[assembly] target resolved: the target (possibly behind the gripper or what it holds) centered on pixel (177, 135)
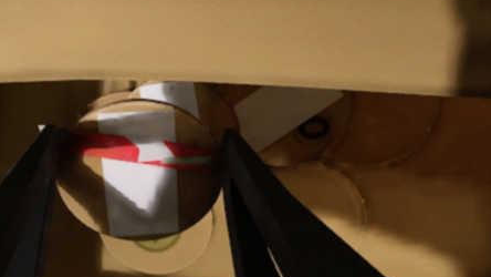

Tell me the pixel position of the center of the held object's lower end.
(139, 172)
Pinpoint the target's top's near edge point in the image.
(181, 74)
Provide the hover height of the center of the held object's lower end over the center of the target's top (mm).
46
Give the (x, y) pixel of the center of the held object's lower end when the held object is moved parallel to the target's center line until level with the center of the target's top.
(147, 128)
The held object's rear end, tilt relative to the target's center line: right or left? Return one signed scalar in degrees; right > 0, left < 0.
6.2
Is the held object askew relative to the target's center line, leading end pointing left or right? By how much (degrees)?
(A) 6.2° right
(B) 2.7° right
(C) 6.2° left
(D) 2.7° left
C
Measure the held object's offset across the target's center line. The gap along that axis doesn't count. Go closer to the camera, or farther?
Farther.
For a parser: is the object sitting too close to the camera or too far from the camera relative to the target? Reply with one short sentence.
It is too close to the camera.
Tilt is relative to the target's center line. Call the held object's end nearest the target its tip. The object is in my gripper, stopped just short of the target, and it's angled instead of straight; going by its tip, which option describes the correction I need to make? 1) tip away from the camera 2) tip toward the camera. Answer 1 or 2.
1
